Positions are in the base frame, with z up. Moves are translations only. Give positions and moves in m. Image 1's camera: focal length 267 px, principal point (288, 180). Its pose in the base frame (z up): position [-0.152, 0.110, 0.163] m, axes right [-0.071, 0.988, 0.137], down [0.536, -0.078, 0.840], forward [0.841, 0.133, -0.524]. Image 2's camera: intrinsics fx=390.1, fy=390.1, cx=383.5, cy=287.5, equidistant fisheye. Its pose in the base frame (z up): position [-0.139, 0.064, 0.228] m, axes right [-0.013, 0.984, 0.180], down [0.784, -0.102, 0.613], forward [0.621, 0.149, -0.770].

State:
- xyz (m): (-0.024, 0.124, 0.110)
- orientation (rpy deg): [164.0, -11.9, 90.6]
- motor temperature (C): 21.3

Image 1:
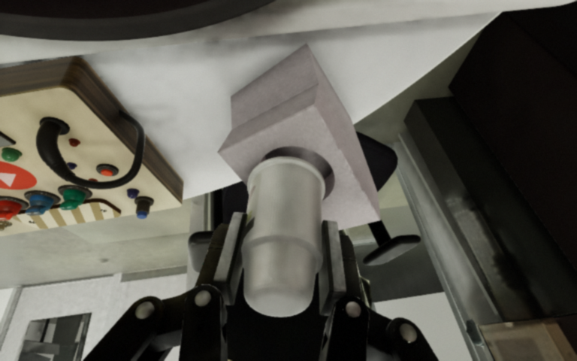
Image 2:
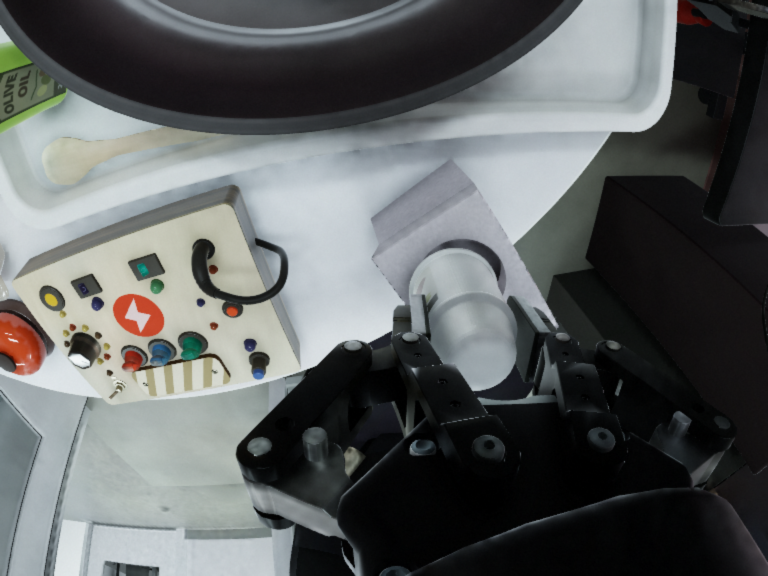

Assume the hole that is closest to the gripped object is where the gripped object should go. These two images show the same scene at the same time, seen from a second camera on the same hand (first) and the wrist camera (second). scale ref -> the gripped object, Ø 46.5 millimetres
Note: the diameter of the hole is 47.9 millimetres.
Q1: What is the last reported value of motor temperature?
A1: 21.3 C
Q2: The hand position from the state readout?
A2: (-0.024, 0.124, 0.110)
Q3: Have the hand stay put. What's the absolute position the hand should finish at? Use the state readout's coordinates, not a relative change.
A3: (-0.024, 0.124, 0.110)
